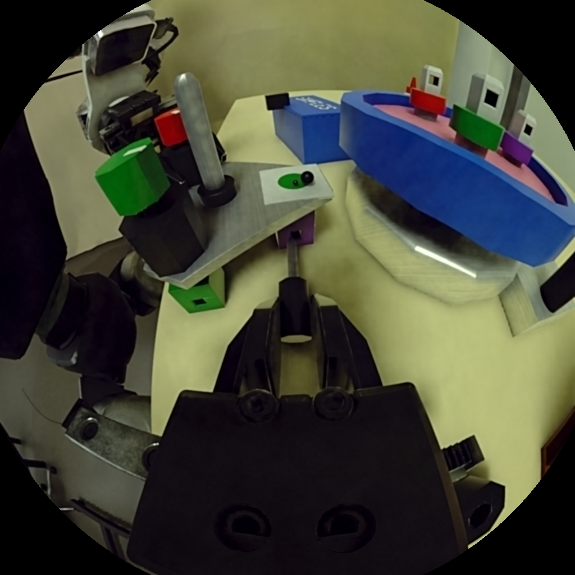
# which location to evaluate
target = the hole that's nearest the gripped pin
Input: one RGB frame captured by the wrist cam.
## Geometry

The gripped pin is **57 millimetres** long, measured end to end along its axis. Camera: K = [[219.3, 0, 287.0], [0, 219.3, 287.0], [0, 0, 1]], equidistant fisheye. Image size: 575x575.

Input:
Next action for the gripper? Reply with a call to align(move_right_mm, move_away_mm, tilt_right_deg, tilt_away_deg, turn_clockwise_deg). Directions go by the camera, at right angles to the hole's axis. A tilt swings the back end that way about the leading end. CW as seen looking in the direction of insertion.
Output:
align(3.0, 3.6, 8, -3, 0)
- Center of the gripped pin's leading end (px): (291, 237)
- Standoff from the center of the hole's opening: 3.8 mm
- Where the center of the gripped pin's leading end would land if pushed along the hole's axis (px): (289, 232)
